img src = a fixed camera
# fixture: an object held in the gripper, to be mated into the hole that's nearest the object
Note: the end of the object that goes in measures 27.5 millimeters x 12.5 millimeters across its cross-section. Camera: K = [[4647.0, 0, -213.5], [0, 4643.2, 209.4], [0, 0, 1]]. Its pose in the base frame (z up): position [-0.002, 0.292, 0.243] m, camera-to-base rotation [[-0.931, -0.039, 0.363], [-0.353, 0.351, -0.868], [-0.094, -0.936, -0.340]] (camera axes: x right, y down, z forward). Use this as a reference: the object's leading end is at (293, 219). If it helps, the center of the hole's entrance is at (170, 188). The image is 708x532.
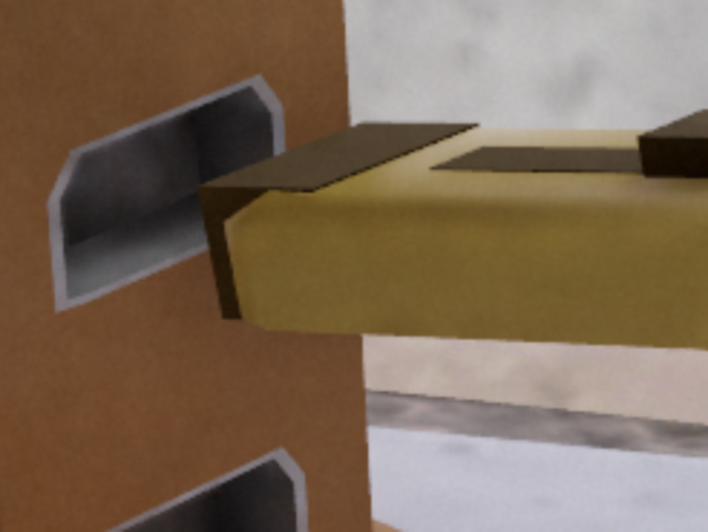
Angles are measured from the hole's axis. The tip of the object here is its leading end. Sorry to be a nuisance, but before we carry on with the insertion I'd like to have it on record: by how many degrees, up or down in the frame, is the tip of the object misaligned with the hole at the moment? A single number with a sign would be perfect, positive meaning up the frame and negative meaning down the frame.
-9°
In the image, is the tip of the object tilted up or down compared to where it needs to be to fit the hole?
down
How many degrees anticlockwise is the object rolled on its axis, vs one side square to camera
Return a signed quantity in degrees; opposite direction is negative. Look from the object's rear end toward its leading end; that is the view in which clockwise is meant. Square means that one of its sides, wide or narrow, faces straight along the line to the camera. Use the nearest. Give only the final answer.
+17
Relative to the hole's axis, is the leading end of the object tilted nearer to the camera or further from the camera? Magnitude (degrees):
5 deg further
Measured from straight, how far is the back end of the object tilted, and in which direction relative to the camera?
5°, toward the camera
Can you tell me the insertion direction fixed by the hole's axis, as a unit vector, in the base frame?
[0.89, -0.46, 0.00]
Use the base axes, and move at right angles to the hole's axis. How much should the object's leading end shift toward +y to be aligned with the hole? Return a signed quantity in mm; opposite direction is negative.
0
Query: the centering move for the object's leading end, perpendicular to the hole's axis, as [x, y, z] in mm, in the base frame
[0.2, 0.4, 0.1]
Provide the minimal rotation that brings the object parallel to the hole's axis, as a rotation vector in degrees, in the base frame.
[-5, -10, 0]
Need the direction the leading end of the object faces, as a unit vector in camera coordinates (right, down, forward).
[-0.63, -0.02, 0.78]
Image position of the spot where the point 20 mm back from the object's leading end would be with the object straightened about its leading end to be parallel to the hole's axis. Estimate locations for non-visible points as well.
(461, 263)
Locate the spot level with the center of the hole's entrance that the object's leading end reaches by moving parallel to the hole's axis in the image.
(173, 187)
